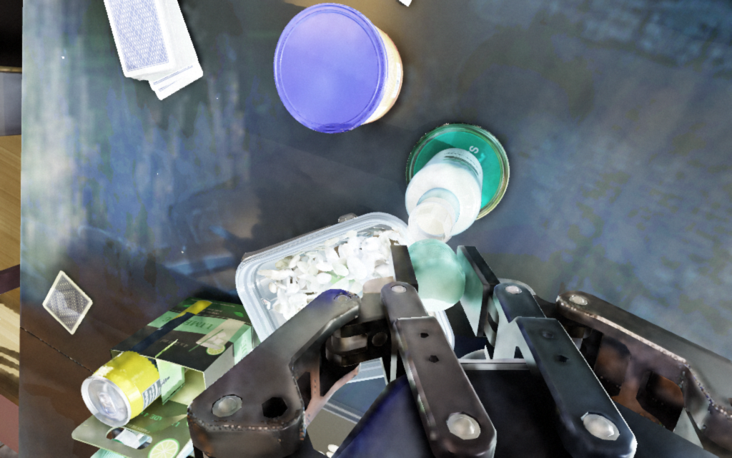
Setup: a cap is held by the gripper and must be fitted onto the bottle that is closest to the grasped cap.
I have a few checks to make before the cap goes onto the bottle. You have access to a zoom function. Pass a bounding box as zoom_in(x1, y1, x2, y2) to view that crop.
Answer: zoom_in(370, 170, 510, 310)
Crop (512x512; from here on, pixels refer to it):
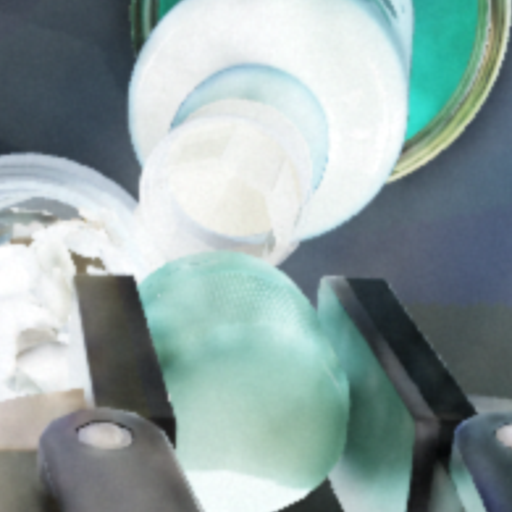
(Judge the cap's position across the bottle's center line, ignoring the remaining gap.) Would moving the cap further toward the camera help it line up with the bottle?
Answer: Yes
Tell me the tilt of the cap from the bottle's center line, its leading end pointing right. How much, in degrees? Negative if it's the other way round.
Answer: -18
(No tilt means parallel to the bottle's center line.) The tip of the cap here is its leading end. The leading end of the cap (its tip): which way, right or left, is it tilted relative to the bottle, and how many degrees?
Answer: Left, 18°
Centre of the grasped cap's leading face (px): (211, 341)
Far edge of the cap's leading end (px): (177, 426)
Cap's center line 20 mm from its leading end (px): (240, 422)
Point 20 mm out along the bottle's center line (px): (183, 283)
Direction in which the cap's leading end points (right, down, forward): [-0.01, -0.37, 0.93]
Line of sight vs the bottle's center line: 20°
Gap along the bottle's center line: 14.8 mm
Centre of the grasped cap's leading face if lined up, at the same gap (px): (190, 268)
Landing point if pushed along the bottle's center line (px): (227, 299)
